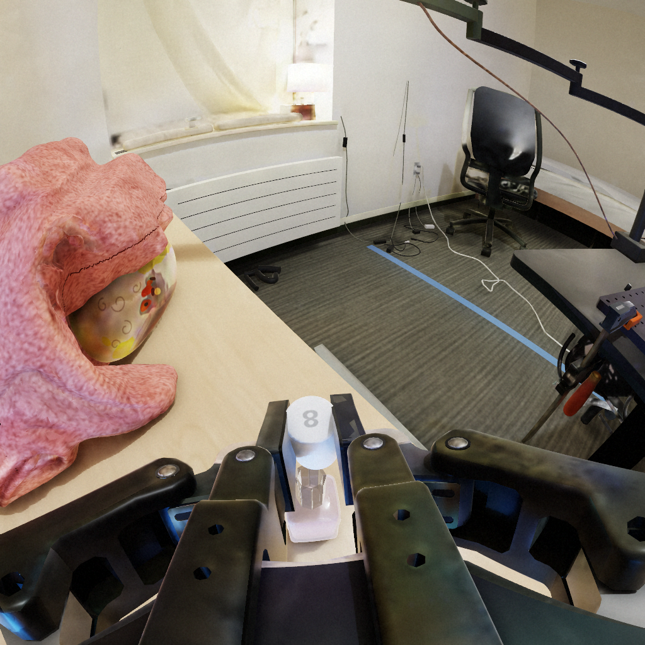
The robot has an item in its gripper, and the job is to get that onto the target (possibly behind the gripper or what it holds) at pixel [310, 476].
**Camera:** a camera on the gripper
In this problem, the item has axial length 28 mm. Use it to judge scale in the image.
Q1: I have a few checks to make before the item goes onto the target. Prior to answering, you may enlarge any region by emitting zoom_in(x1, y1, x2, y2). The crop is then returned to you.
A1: zoom_in(230, 370, 370, 510)
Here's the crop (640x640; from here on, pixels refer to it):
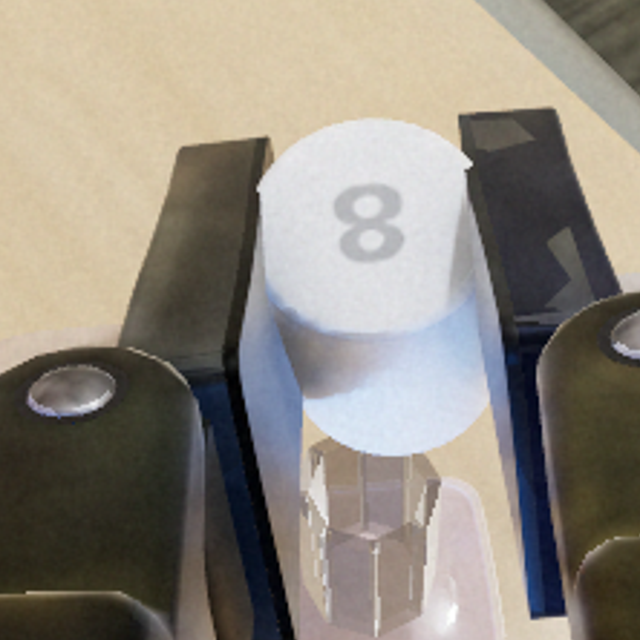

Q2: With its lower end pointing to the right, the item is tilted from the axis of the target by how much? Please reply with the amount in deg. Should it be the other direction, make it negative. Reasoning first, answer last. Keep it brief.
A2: Lower end at (394, 357)
20 mm back along its center line: (377, 265)
If it were straight, that would be at (394, 227)
The difference has a component of 18.4 px to the left
At about 13.72 px/mm, that's 18.4 / 13.72 = 1.3 mm
Its back end leans asin(1.3 / 20) = 4° that way, so its lower end points to the right
=> +4

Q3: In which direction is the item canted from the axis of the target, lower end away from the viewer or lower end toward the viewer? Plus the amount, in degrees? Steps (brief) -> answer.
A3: Lower end at (394, 357)
20 mm back along its center line: (377, 265)
If it were straight, that would be at (394, 227)
The difference has a component of 35.7 px toward the viewer
At about 11.26 px/mm, that's 35.7 / 11.26 = 3.2 mm
Its back end leans asin(3.2 / 20) = 9° that way, so its lower end points away from the viewer
=> 9° away

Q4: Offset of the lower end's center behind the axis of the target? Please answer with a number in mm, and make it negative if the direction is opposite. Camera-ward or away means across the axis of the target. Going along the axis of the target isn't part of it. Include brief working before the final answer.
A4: Lower end at (394, 357), target at (367, 487)
Gap along the axis ≈ 16.3 mm
Pushed straight on, it lands at (394, 439)
Its miss has a component of 47.8 px away from the viewer
Scale that way ≈ 9.55 px/mm
Offset = 47.8 / 9.55 = 5.0 mm
=> +5.0

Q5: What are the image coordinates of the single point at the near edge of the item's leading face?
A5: (398, 456)

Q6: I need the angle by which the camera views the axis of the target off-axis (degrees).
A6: 24

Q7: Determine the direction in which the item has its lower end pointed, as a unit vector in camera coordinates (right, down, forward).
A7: [0.05, 0.66, 0.75]

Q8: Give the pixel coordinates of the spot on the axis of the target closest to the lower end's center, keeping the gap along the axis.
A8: (364, 409)
